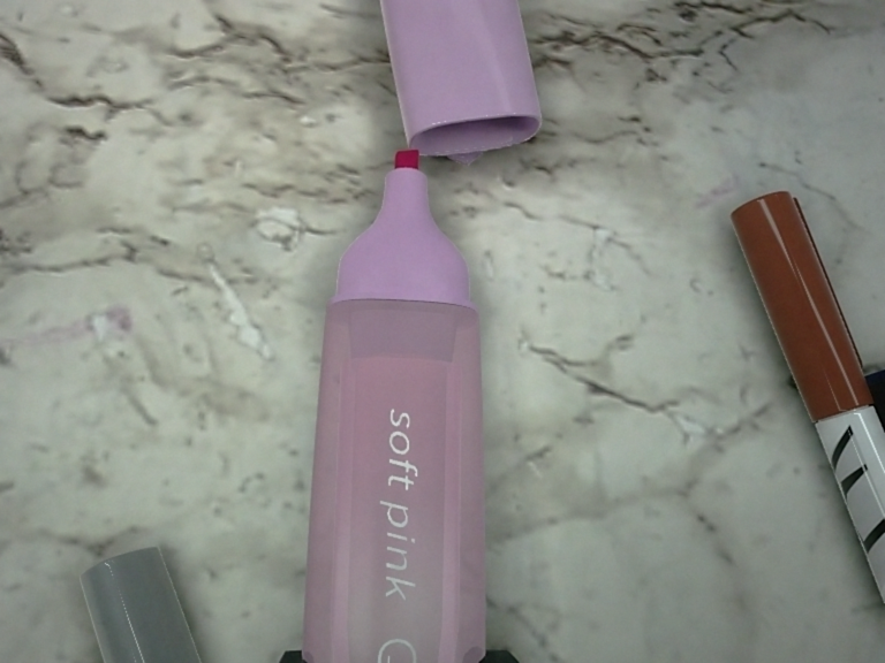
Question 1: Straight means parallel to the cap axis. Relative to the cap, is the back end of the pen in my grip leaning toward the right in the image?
No
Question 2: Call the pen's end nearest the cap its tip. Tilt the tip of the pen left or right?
Left
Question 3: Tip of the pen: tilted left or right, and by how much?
Right by 10°
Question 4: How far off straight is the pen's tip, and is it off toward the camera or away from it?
10°, away from the camera
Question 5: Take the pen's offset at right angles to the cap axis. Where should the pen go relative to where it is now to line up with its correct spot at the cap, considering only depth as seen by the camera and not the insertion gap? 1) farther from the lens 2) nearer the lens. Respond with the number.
1
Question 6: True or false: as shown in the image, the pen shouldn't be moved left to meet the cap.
True
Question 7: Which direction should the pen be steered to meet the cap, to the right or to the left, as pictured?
It should be steered to the right.
